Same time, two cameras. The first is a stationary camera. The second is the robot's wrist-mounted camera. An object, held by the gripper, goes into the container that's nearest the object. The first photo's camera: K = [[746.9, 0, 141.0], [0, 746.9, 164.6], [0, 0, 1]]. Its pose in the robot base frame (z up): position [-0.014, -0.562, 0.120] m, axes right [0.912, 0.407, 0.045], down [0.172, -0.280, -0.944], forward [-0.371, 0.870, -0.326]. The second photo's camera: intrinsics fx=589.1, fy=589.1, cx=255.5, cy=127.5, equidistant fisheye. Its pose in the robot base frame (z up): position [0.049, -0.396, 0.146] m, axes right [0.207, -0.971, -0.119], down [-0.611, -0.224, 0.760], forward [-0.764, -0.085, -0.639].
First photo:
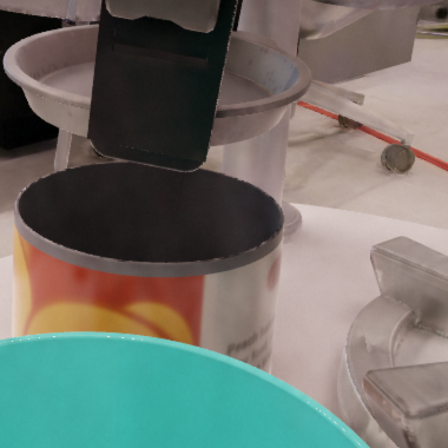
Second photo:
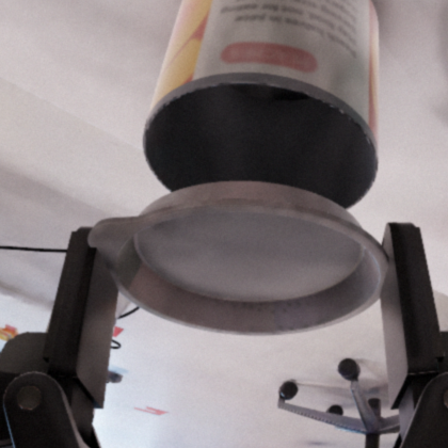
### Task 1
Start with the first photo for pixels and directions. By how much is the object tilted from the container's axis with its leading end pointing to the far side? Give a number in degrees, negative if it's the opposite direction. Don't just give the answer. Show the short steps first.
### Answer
If it were straight, the object would be seen about 76° from end-on
It's seen about 71° from end-on
Its back end leans 76 - 71 = 5° to the near side, so its leading end points to the far side
Answer: 5
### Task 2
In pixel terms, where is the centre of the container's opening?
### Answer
[149, 204]
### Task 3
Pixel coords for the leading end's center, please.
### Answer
[155, 99]
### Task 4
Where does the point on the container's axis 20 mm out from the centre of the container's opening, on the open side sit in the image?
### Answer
[153, 121]
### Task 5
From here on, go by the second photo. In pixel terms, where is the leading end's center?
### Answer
[248, 249]
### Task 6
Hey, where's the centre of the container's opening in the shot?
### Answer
[258, 165]
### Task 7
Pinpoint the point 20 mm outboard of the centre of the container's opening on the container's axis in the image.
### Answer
[249, 231]
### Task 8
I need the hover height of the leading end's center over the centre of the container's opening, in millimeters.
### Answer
25.2
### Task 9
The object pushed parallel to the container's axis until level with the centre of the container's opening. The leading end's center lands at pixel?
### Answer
[260, 165]
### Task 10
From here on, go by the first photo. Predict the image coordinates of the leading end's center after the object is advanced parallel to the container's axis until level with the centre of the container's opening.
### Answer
[149, 205]
